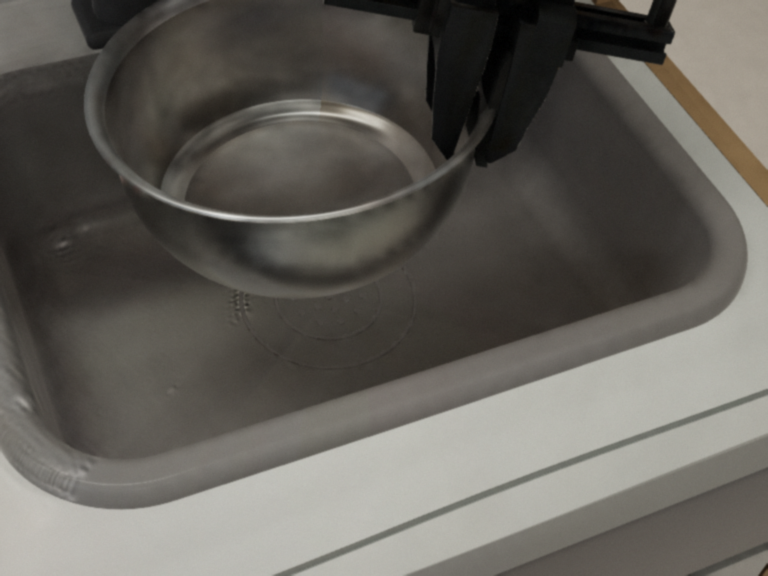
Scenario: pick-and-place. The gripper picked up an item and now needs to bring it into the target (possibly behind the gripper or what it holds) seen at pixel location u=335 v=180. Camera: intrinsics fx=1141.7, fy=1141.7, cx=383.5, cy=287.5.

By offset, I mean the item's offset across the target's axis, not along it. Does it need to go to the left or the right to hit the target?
right

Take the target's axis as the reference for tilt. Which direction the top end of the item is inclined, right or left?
It is inclined to the left.

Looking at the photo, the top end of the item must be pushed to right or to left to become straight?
right

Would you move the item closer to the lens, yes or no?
No

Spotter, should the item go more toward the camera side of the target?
No

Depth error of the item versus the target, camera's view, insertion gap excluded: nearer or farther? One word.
nearer
